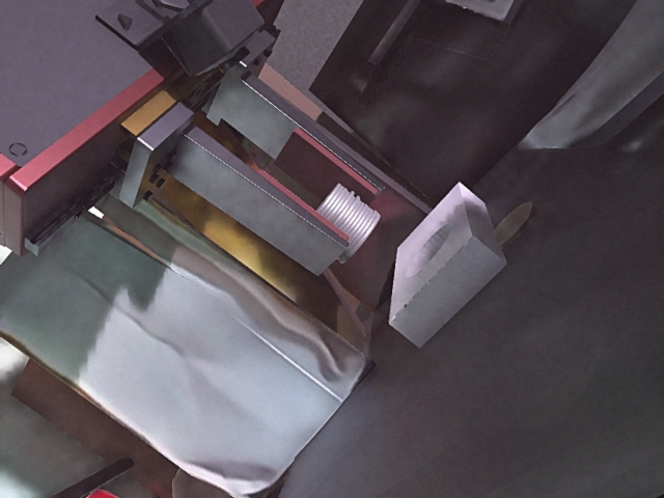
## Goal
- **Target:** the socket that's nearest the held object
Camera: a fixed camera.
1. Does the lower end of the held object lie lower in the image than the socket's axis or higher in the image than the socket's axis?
lower

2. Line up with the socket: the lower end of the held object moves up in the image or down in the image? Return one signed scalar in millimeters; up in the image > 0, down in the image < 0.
13.9
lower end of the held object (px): (361, 239)
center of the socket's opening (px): (428, 250)
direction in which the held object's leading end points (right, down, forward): [0.79, 0.61, 0.09]
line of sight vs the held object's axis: 83 degrees
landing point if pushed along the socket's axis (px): (407, 277)
